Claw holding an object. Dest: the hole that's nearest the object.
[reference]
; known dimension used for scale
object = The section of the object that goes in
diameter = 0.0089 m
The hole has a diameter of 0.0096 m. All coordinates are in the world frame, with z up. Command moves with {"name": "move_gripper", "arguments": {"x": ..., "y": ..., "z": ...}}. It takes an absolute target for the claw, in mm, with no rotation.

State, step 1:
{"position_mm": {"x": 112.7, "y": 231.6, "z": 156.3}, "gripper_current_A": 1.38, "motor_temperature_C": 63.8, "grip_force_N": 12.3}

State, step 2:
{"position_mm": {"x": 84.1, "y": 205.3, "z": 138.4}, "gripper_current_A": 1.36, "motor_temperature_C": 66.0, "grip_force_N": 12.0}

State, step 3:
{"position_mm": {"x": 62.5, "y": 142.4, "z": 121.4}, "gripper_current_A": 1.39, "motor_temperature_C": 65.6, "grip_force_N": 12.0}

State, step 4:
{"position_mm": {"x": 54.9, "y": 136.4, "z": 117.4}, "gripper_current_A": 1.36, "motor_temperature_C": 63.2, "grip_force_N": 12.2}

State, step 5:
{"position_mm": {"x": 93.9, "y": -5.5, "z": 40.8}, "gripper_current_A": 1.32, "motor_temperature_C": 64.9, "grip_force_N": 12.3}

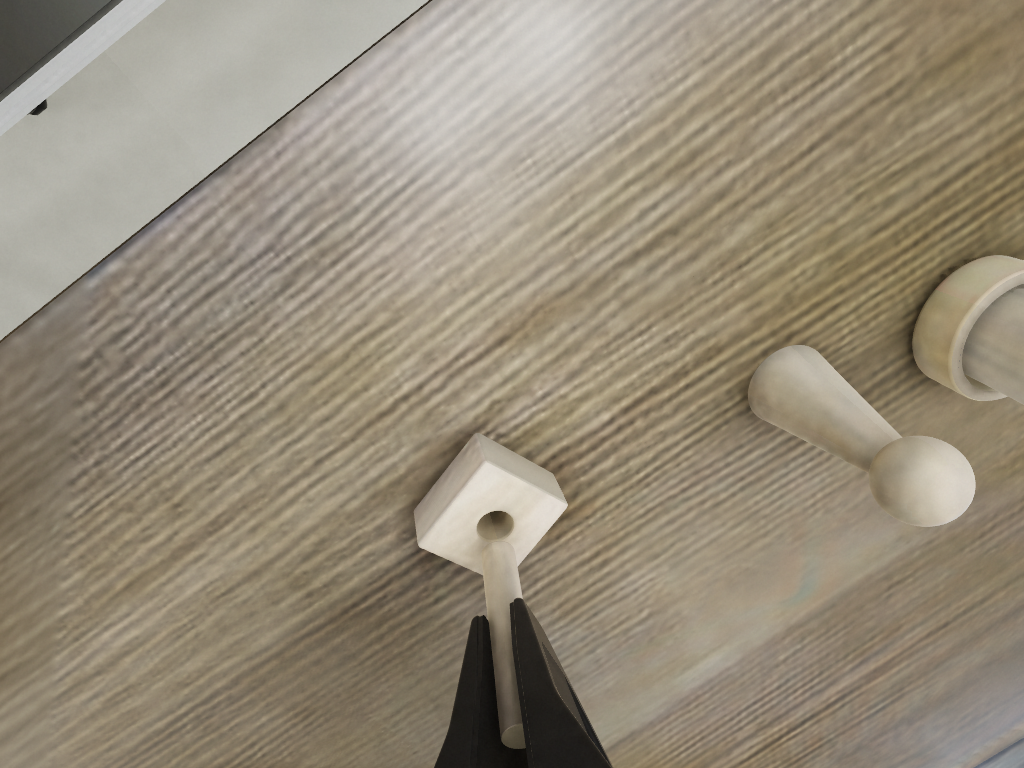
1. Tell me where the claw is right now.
{"x": 93.9, "y": -5.5, "z": 40.8}
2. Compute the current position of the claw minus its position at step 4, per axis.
{"x": 39.0, "y": -141.9, "z": -76.6}
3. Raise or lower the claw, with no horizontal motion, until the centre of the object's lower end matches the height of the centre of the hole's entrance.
{"name": "move_gripper", "arguments": {"x": 93.9, "y": -5.5, "z": 37.3}}
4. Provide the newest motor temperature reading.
64.9 C
